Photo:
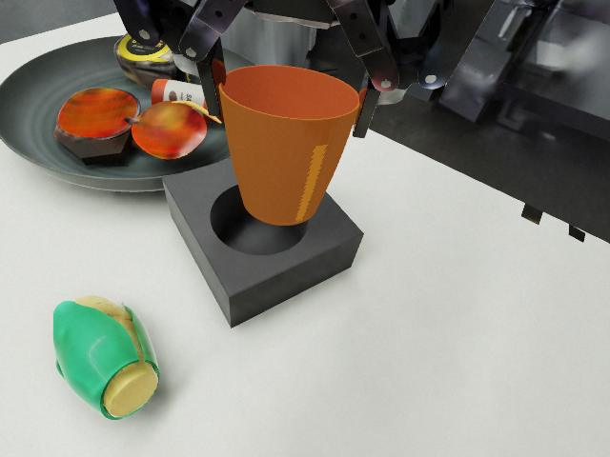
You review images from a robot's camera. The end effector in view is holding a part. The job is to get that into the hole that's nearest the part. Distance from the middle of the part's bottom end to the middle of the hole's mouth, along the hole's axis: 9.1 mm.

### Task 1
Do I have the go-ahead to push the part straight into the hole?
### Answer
No. Swing the part's upper end 9 degrees toward the viewer, pivoting on its bottom. Shift the part 13.2 mm to the left and 5.0 mm toward the viewer. Then push it straight in.
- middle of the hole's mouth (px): (260, 215)
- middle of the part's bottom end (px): (280, 202)
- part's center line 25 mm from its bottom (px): (283, 172)
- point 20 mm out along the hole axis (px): (261, 195)
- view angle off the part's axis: 53 degrees
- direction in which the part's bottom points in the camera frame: [-0.12, 0.75, 0.65]
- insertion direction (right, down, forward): [-0.13, 0.64, 0.76]
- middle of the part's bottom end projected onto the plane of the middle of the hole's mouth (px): (279, 211)
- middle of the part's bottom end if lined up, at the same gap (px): (260, 206)
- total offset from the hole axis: 14.1 mm
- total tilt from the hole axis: 9 degrees
